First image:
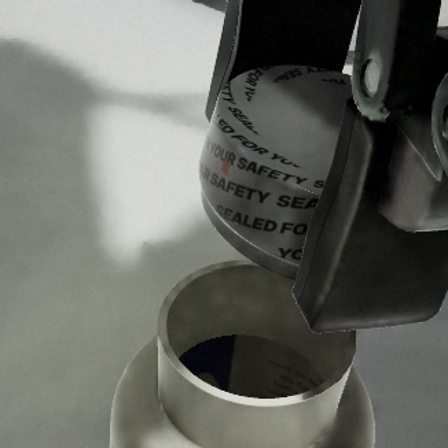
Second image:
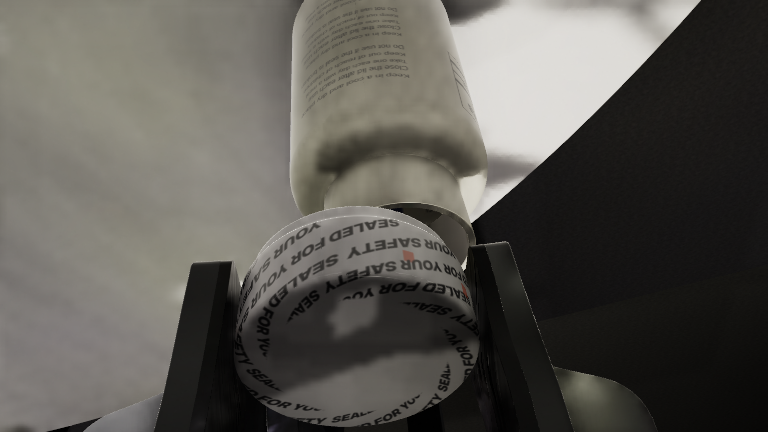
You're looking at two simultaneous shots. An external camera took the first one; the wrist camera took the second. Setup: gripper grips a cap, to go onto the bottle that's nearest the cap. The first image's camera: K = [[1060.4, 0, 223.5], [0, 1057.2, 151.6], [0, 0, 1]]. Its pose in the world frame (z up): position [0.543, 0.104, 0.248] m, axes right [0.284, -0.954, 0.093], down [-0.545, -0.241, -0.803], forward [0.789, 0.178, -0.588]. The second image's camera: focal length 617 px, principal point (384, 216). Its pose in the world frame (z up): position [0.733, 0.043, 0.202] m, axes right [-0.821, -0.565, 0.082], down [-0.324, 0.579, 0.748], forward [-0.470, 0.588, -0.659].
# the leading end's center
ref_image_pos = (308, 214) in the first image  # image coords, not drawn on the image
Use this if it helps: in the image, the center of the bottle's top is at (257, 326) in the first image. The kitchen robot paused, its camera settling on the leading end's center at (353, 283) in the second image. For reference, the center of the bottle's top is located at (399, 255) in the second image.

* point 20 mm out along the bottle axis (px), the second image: (409, 339)
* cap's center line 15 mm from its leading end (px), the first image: (334, 141)
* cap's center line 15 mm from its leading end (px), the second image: (358, 349)
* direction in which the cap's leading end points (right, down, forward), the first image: [-0.23, 0.81, 0.54]
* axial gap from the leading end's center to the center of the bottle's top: 14.0 mm
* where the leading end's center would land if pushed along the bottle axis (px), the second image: (350, 225)

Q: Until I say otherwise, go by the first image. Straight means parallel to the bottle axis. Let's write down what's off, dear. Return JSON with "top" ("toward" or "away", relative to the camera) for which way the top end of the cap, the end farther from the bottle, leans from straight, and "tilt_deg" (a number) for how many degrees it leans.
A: {"top": "away", "tilt_deg": 4}

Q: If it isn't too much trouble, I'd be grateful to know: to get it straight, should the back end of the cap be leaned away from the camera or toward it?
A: Toward
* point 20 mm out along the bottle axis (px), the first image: (272, 234)
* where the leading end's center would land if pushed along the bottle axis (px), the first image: (297, 275)

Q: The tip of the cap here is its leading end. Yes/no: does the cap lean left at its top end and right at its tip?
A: no

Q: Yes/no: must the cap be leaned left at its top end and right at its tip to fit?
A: yes

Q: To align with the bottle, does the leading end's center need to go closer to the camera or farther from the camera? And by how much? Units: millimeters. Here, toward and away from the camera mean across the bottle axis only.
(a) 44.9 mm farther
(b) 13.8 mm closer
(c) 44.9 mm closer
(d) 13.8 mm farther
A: b

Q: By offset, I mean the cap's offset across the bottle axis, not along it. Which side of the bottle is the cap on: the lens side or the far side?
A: the far side
